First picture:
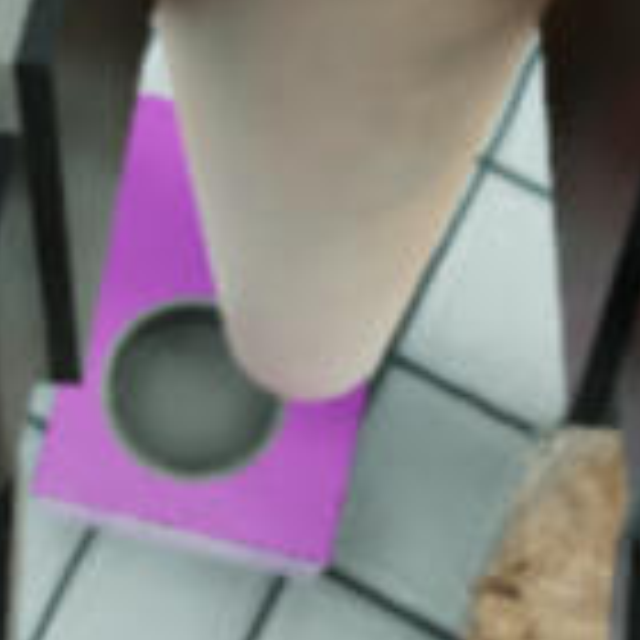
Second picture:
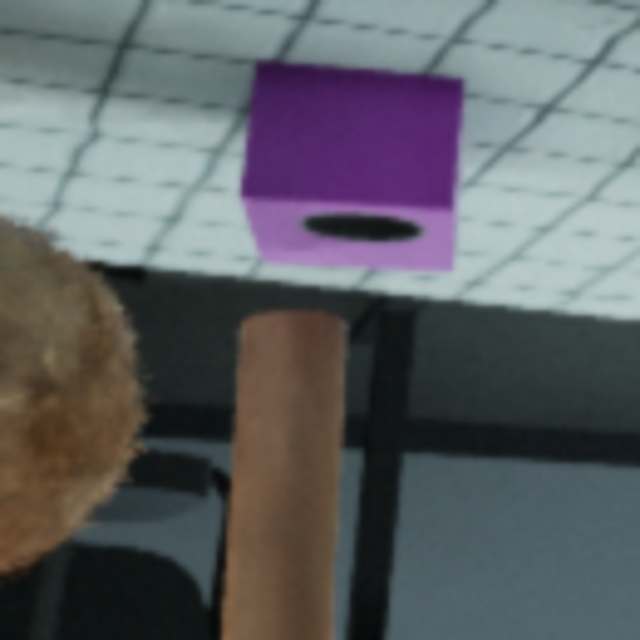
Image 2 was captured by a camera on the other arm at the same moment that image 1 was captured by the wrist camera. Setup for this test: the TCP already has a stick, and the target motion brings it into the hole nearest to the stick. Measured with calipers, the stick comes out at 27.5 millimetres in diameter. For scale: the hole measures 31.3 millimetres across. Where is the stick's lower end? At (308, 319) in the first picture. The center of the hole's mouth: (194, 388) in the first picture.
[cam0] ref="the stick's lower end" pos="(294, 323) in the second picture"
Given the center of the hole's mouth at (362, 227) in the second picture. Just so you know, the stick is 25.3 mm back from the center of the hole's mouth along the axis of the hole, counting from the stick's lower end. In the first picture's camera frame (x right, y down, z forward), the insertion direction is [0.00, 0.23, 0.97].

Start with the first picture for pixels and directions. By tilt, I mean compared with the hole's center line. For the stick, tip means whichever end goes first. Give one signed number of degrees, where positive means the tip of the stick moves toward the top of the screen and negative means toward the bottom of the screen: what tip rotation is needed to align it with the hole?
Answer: -4
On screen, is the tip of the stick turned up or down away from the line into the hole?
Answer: up
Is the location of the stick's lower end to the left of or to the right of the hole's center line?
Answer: right
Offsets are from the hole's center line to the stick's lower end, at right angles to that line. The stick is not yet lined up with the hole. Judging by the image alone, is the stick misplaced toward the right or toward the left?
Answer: Toward the right
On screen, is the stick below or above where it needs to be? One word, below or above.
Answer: above
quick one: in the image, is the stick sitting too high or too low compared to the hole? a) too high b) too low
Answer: a
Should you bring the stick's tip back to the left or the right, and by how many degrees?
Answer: The left, 5°
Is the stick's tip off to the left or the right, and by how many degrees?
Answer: The right, 5°
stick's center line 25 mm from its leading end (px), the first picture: (310, 294)
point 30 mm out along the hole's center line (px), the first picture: (200, 353)
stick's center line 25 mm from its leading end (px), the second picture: (289, 411)
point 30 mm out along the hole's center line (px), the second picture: (351, 334)
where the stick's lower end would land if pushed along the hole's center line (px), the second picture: (304, 233)
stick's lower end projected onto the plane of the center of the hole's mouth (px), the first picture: (294, 351)
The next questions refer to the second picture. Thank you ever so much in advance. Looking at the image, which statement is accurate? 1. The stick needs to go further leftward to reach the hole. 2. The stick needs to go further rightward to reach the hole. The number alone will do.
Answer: 2
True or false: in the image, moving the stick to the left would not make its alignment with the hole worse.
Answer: False
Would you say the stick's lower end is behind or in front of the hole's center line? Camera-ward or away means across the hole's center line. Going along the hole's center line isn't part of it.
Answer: behind
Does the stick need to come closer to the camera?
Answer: Yes.
